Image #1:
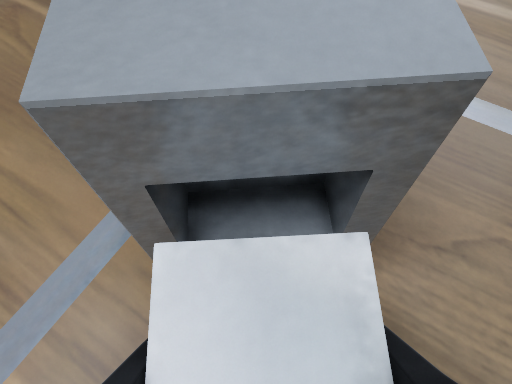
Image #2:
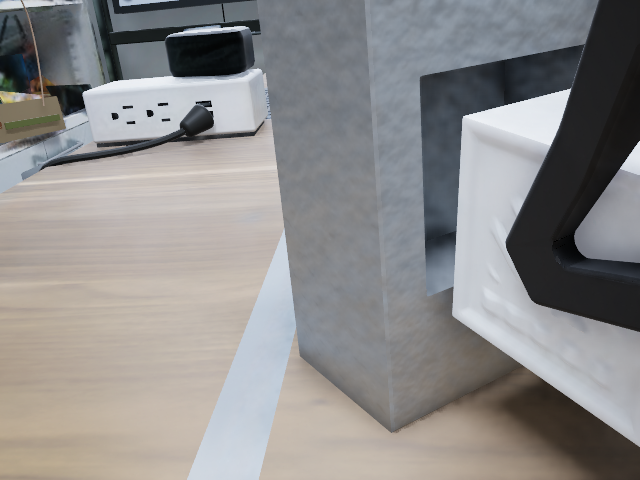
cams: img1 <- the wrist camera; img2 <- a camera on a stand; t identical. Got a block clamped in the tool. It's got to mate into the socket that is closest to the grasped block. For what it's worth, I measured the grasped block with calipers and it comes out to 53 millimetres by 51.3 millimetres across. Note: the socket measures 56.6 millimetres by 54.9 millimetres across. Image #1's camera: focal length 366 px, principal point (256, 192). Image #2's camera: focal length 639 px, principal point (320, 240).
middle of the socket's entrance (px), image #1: (260, 223)
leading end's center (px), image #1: (262, 257)
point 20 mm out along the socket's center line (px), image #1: (265, 287)
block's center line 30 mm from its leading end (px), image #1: (267, 364)
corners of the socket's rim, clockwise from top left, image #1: (143, 185), (374, 169), (336, 247), (186, 258)
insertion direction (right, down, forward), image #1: [-0.07, -0.87, 0.48]
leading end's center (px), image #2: (536, 194)
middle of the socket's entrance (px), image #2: (508, 168)
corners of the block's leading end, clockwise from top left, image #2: (460, 115), (623, 73), (593, 254), (450, 315)
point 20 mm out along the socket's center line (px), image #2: (573, 183)
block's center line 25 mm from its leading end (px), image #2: (625, 231)
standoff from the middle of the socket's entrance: 9.5 mm
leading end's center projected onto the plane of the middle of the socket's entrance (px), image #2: (507, 187)
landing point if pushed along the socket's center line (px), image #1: (260, 229)
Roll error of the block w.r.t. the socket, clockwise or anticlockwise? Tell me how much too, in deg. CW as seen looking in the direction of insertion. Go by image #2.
anticlockwise, 1.2 deg
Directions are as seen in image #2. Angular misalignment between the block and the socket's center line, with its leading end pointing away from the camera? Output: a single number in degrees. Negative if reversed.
-1.1
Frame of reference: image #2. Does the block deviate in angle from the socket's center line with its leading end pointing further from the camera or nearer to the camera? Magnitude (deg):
nearer, 1.1 deg
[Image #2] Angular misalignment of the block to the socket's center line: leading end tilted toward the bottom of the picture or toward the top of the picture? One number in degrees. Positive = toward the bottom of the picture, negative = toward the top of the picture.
-6.2
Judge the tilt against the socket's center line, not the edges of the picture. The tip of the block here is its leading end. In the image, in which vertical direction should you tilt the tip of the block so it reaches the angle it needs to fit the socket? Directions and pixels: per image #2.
Down
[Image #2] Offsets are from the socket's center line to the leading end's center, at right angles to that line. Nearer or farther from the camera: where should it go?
nearer
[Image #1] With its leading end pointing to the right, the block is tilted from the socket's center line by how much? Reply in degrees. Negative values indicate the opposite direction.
1.5
